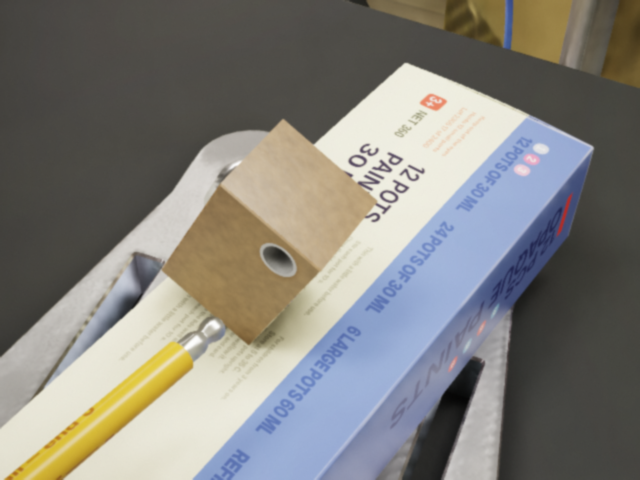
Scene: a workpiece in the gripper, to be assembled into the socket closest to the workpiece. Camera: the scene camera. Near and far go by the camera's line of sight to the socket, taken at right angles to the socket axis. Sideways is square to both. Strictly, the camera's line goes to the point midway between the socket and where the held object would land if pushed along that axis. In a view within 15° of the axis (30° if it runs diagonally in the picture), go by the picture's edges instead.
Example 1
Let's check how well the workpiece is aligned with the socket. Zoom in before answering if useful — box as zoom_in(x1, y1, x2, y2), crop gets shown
zoom_in(120, 210, 320, 410)
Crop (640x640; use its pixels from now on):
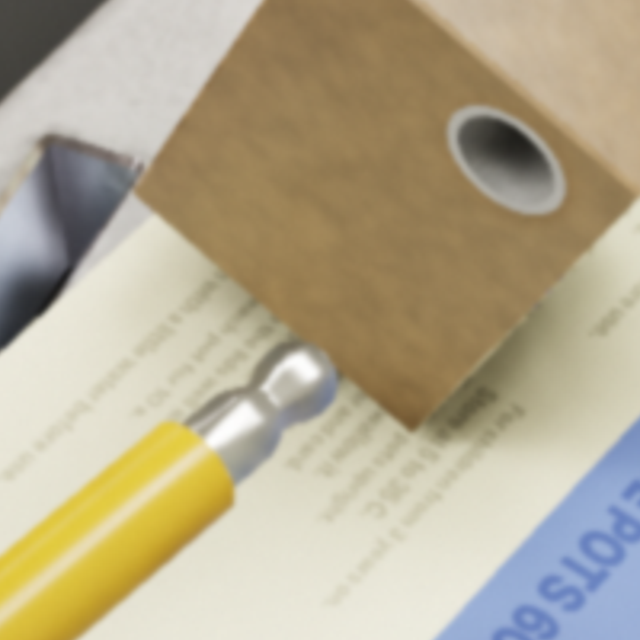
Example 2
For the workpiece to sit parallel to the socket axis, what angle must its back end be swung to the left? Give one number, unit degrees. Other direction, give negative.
-8
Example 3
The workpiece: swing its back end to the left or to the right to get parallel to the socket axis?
Right
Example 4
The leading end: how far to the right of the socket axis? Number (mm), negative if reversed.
-0.7
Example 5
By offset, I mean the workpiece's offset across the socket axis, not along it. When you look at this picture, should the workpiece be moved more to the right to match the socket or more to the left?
right
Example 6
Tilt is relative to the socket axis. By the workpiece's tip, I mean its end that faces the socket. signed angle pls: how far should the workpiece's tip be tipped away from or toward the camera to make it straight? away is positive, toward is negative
+5°
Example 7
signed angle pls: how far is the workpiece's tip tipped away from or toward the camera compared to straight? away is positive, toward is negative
-5°
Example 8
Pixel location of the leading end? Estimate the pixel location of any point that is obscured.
[319, 362]
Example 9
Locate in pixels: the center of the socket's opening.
[505, 160]
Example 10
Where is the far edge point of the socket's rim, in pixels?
[484, 185]
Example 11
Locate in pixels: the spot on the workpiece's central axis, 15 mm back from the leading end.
[163, 492]
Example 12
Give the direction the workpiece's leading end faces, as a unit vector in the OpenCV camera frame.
[0.66, -0.55, 0.52]
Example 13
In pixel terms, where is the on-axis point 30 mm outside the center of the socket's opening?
[271, 433]
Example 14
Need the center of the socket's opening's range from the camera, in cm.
26.2 cm
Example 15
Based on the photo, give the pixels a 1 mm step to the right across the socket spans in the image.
13.5
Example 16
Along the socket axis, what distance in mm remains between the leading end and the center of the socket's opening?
23.1 mm
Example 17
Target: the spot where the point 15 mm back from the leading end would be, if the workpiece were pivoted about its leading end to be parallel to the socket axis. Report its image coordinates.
[192, 508]
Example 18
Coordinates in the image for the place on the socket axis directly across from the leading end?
[328, 367]
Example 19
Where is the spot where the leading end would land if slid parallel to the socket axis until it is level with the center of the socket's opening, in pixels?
[496, 155]
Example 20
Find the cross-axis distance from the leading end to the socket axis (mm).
0.8
